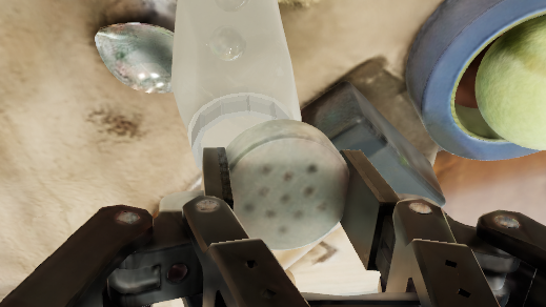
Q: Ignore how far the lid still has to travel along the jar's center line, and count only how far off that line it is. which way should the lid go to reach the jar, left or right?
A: left
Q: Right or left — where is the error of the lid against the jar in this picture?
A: Right
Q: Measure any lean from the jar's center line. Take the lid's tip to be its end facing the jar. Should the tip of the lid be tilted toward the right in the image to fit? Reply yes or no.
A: yes
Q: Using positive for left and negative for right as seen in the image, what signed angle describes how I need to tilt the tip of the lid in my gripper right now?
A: -5°
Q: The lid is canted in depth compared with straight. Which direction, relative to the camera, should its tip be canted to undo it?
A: Toward the camera
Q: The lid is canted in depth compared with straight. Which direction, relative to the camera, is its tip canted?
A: Away from the camera
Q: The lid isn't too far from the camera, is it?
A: Yes, it is.
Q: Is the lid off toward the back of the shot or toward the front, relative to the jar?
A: Toward the back
